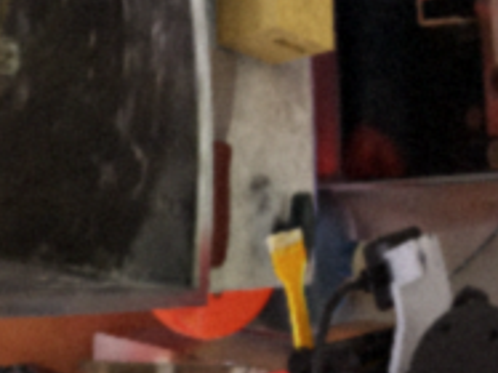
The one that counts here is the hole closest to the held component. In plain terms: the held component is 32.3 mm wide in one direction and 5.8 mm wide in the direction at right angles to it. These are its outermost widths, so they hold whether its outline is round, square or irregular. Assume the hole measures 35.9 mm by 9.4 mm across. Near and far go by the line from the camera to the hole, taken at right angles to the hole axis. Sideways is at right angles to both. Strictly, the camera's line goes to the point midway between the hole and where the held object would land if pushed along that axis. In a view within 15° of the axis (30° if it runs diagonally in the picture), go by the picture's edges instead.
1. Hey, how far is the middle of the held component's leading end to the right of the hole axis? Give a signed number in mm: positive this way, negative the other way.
0.4
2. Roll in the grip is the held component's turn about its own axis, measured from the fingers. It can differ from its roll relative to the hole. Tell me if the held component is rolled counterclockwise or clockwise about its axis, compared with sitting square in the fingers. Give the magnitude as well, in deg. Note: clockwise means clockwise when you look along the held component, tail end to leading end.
Unclear from this view: probably between 14° clockwise and 15° counterclockwise. I'd look again from closer, or from another side.
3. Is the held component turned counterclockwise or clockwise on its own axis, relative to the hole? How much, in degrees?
Unclear from this view: probably between 14° clockwise and 15° counterclockwise. A closer look or another angle would help.
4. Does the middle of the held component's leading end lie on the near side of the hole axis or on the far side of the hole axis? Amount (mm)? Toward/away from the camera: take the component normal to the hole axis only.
Hard to tell from this view: somewhere between 14.0 mm to the near side and 12.0 mm to the far side. I'd look again from closer, or from another side.
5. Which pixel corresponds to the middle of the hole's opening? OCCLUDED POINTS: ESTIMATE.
[292, 46]
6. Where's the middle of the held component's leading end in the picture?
[283, 232]
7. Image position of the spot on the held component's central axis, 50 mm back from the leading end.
[298, 306]
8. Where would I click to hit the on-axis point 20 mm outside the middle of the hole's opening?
[292, 74]
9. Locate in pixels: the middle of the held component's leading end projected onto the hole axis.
[282, 233]
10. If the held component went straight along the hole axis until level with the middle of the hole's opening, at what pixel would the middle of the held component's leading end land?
[292, 45]
